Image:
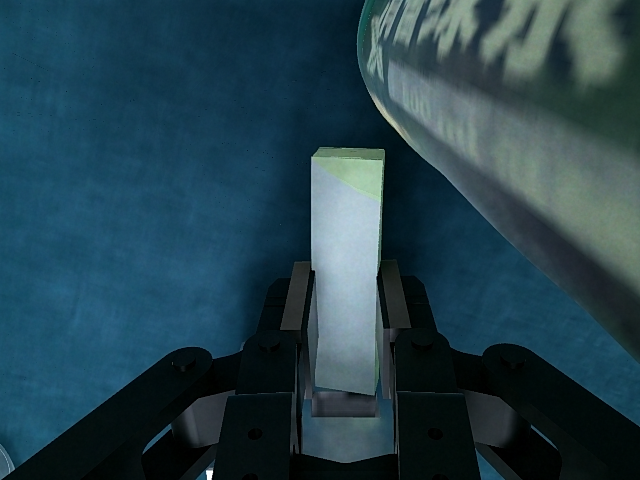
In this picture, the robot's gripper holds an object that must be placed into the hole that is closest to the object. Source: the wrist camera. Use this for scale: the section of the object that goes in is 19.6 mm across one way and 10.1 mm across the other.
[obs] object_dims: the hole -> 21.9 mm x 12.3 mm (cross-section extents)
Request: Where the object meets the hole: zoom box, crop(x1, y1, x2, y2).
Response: crop(130, 130, 480, 480)
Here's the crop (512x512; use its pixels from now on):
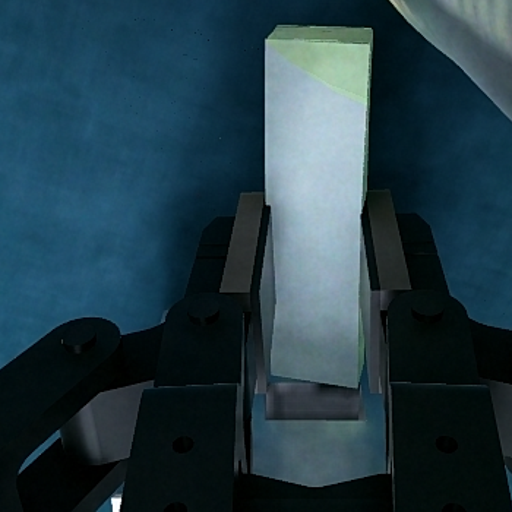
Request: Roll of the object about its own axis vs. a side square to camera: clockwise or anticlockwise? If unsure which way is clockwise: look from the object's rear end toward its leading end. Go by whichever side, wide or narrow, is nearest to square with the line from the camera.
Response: Clockwise
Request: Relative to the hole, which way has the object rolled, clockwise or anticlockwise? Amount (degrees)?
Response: 15° clockwise
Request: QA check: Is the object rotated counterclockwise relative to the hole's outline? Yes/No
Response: No
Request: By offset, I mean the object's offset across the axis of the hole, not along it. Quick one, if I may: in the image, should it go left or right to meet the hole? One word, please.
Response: left
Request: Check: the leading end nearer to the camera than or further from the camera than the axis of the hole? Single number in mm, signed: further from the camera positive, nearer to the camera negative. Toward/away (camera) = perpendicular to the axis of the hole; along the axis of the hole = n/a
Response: 5.1
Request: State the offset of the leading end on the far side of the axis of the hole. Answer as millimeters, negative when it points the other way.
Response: 5.1
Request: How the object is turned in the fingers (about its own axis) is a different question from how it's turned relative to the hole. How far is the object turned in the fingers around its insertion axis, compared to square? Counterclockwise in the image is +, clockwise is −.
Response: -13°
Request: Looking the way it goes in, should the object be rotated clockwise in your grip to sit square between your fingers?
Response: No
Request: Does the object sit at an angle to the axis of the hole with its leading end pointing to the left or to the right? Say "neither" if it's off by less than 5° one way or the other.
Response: neither
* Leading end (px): (318, 369)
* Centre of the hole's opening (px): (313, 400)
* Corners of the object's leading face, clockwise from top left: (281, 350), (364, 363), (357, 390), (270, 376)
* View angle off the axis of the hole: 50°
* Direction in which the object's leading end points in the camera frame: [0.01, 0.93, 0.36]
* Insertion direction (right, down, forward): [0.01, 0.93, 0.37]
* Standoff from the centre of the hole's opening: 4.4 mm
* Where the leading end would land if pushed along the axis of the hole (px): (317, 385)
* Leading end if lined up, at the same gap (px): (313, 384)
